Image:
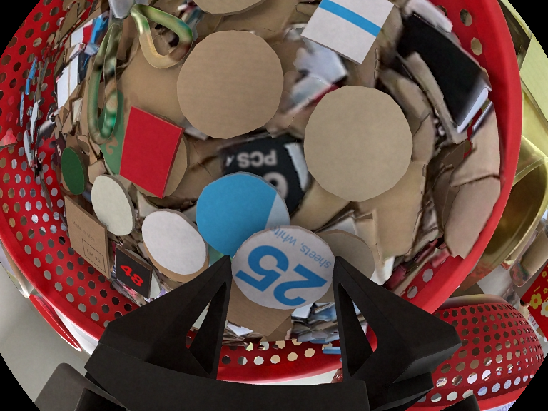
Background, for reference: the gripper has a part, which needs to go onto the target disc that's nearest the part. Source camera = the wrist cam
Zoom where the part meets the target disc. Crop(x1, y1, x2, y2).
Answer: crop(90, 130, 360, 400)
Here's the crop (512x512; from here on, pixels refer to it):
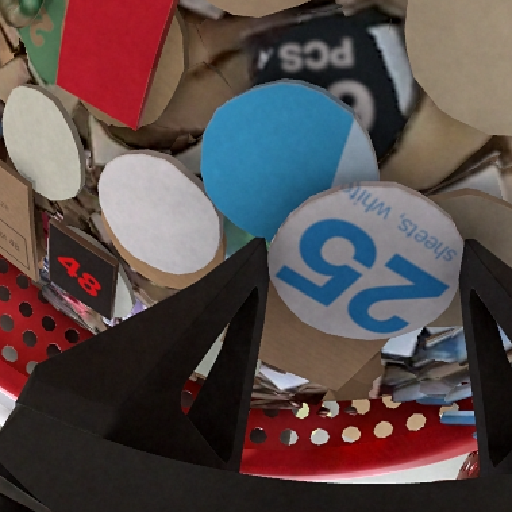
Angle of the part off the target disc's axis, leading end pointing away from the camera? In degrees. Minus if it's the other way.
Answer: 5
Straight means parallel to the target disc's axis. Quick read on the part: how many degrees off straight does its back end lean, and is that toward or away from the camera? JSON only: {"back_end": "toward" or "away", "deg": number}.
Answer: {"back_end": "toward", "deg": 5}
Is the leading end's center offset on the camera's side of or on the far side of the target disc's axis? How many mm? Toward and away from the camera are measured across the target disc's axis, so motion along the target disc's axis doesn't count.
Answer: 6.6 mm to the camera's side
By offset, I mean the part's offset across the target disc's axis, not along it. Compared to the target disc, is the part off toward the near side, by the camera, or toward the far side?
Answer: Toward the near side, 6.6 mm.
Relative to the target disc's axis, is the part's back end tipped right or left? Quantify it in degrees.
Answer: 6 degrees right
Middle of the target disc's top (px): (454, 271)
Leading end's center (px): (366, 266)
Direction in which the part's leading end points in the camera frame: [0.03, -0.32, 0.95]
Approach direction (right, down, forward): [0.12, -0.40, 0.91]
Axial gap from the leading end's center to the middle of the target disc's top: 4.1 mm
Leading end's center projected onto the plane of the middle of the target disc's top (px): (367, 257)
